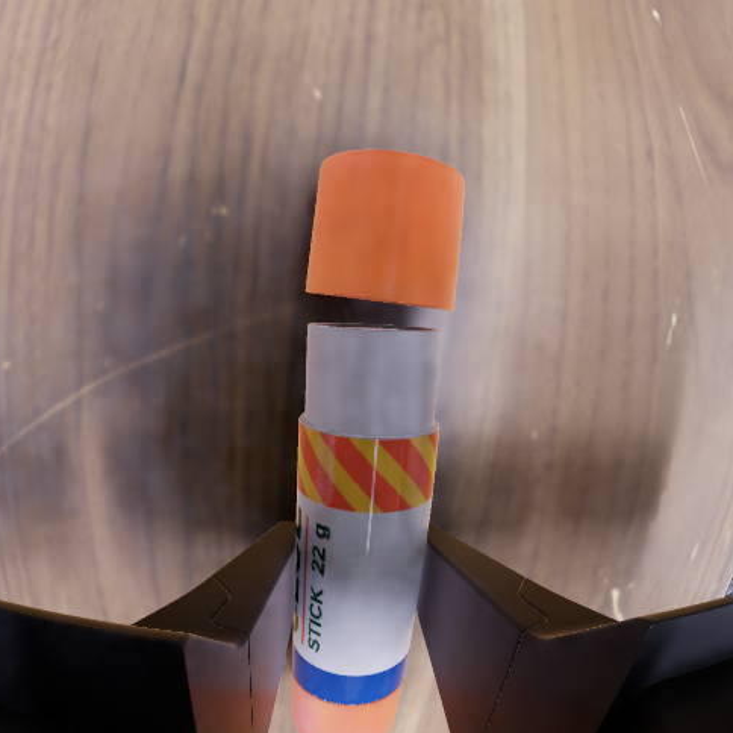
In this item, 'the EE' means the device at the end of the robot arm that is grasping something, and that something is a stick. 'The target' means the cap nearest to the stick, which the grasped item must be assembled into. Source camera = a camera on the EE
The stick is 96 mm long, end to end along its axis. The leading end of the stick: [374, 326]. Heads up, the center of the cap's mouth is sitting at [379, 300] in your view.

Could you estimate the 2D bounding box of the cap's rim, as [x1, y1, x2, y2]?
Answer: [310, 292, 448, 310]

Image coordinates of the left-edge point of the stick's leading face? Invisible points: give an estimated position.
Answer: [308, 323]

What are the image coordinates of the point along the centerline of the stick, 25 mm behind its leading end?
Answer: [367, 456]

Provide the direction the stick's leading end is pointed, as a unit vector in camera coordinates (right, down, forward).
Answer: [0.03, -0.98, -0.19]

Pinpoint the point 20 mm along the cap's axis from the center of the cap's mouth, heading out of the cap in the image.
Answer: [365, 406]

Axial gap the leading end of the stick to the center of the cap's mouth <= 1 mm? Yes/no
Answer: no

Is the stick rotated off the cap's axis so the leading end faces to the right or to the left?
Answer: left

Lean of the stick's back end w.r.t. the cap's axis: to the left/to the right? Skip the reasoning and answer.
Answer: right

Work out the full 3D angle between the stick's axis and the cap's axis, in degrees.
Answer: 5
